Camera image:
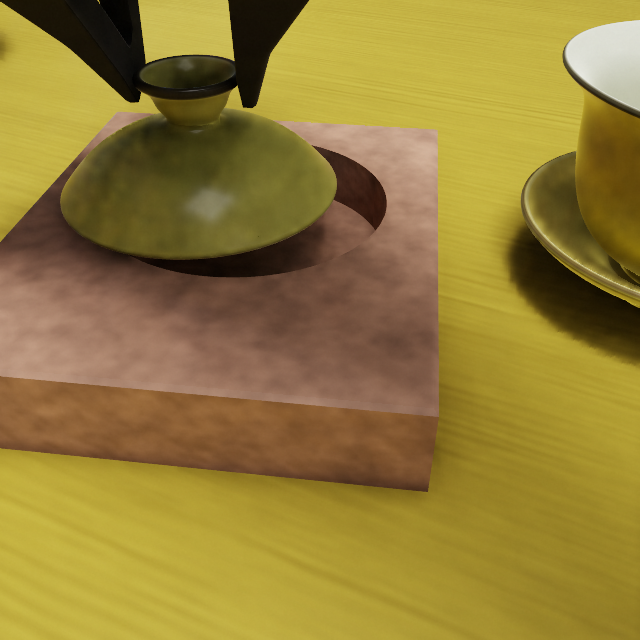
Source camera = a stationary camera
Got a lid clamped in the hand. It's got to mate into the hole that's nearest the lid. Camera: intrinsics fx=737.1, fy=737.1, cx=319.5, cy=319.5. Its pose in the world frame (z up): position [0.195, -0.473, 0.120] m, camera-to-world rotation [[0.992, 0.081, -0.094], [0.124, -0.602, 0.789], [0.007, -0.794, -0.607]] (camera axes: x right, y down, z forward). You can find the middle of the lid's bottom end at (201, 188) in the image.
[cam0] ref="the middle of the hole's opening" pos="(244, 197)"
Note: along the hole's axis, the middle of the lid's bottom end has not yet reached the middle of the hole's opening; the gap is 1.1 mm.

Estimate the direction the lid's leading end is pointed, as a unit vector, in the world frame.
[0.01, 0.00, -1.00]

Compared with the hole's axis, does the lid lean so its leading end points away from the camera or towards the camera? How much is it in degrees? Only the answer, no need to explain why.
Towards, 0.3 degrees

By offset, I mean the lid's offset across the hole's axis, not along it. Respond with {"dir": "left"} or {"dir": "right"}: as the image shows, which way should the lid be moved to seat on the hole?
{"dir": "right"}

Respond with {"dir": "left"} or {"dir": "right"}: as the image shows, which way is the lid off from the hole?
{"dir": "left"}

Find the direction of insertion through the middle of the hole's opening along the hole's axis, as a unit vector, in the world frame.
[0.00, 0.00, -1.00]

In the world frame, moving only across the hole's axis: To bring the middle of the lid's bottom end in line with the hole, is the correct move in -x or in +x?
+x

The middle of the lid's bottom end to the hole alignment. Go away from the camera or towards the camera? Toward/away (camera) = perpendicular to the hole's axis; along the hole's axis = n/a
Towards

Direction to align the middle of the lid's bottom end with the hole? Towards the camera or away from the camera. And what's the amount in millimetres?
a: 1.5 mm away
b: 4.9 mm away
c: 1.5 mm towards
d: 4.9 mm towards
d

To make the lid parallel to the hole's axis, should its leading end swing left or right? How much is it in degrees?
Left, 0.8 degrees
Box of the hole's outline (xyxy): [98, 139, 386, 276]
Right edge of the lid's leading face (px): (335, 178)
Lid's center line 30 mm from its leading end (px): (189, 82)
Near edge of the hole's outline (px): (254, 276)
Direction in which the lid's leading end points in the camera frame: [0.01, 0.80, 0.60]
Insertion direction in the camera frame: [-0.01, 0.79, 0.61]
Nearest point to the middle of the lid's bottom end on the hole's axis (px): (243, 193)
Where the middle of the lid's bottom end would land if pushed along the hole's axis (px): (202, 191)
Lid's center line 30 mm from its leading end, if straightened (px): (191, 82)
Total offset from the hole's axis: 12.6 mm
